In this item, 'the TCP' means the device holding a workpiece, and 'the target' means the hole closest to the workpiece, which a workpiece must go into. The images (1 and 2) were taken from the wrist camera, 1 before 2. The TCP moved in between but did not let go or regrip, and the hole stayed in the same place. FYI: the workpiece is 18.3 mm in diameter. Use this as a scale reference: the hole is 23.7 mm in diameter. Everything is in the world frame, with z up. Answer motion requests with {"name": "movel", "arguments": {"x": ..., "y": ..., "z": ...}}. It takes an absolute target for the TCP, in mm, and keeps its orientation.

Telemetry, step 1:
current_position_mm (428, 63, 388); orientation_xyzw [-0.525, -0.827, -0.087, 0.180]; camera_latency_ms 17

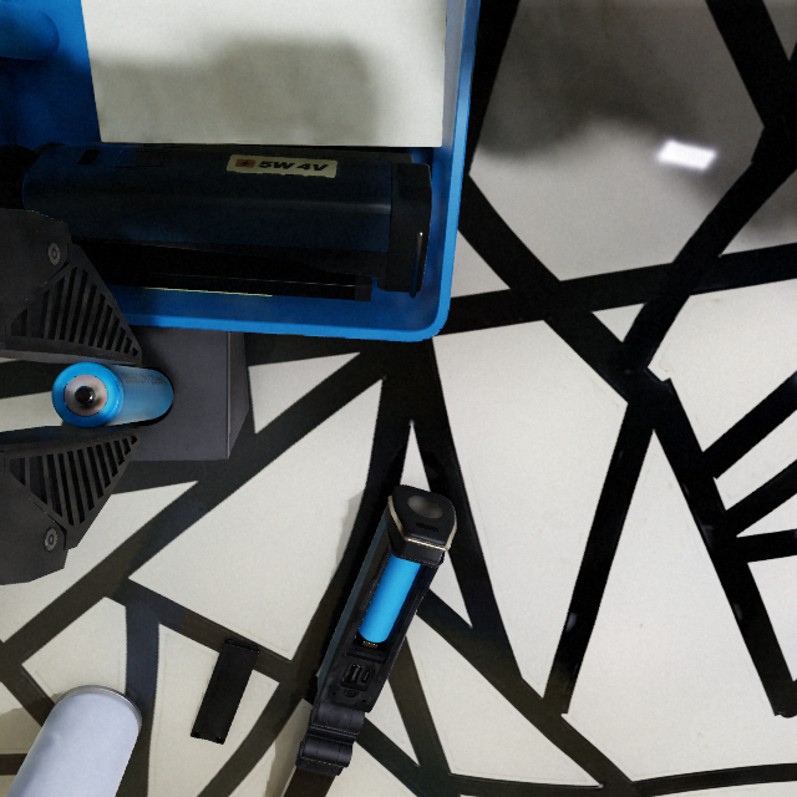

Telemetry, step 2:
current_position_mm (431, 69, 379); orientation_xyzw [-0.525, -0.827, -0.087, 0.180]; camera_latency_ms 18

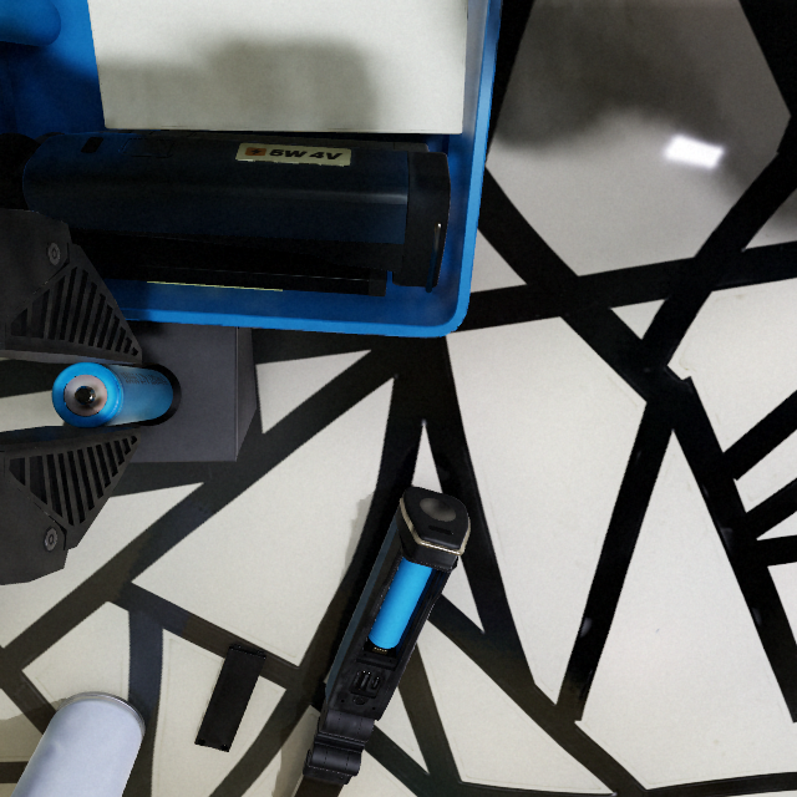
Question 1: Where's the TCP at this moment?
(431, 69, 379)

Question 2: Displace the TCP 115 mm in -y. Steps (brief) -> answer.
Now at (431, 69, 379)
Move by (0, -115, 0)
x: 431 + 0 = 431
y: 69 - 115 = -46
z: 379 + 0 = 379
=> {"name": "movel", "arguments": {"x": 431, "y": -46, "z": 379}}

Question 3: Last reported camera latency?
18 ms
